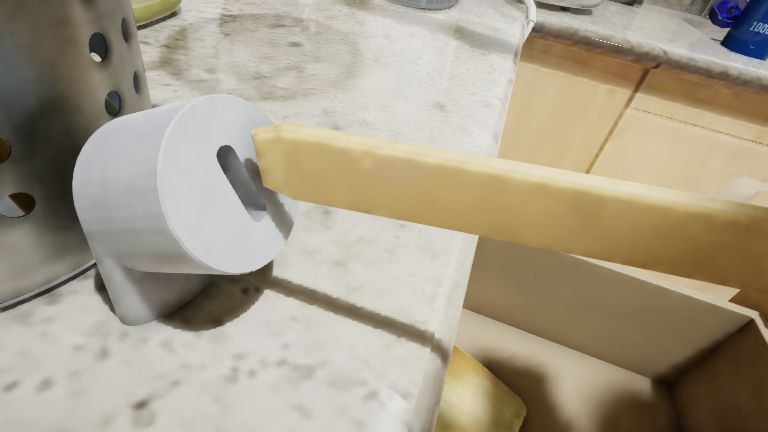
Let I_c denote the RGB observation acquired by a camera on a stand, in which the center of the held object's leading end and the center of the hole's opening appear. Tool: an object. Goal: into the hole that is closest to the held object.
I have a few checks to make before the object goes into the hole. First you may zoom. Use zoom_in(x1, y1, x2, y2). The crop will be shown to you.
zoom_in(90, 0, 520, 430)
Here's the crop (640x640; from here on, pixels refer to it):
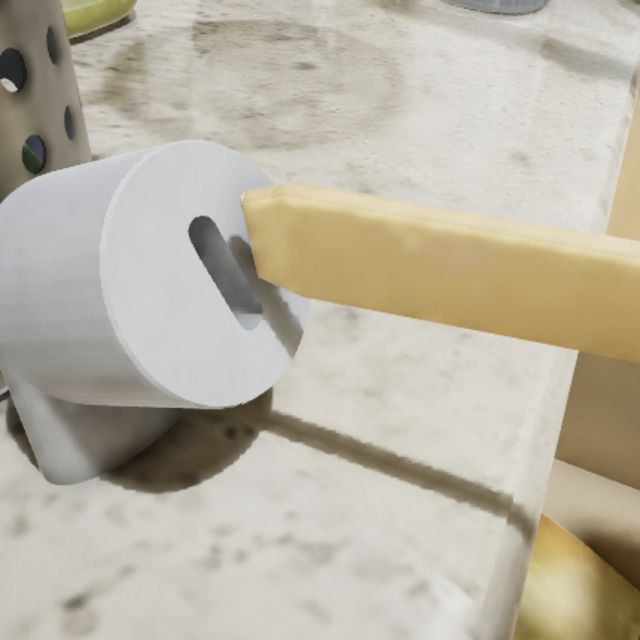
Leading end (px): (251,234)
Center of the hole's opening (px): (227,275)
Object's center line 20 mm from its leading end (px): (372,257)
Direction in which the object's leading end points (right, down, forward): [-0.94, -0.20, 0.26]
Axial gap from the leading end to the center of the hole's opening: 5 mm
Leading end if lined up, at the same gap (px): (250,273)
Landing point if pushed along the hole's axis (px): (228,237)
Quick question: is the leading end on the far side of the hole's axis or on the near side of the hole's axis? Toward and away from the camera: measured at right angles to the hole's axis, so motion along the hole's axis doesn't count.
Far side
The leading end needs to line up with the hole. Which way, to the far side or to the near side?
Near side
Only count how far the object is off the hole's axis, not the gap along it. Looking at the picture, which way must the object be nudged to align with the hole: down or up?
Down
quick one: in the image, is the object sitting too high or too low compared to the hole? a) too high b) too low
a
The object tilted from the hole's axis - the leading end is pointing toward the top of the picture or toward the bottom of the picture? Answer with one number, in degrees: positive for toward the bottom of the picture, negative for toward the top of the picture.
-16
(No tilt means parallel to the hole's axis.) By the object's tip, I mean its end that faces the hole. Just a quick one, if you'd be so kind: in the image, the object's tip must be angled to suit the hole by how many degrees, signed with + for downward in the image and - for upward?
+16°
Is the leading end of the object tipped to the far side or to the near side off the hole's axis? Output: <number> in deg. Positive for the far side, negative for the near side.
-8
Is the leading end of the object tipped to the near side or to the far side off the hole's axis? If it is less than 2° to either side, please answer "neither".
Near side
